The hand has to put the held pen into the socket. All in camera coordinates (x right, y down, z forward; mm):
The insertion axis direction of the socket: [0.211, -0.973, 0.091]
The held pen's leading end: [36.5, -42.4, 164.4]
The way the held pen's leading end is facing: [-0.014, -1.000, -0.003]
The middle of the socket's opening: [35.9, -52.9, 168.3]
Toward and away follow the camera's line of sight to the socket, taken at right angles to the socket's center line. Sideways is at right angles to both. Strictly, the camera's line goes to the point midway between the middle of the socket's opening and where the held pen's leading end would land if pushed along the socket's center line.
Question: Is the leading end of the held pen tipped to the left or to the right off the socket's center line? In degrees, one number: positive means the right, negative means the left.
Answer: -12

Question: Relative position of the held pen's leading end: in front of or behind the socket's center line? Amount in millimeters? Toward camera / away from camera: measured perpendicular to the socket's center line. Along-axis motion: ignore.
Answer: 2.5 mm in front

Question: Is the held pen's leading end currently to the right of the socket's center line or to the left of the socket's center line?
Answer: right

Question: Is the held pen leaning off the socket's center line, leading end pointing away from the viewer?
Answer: no
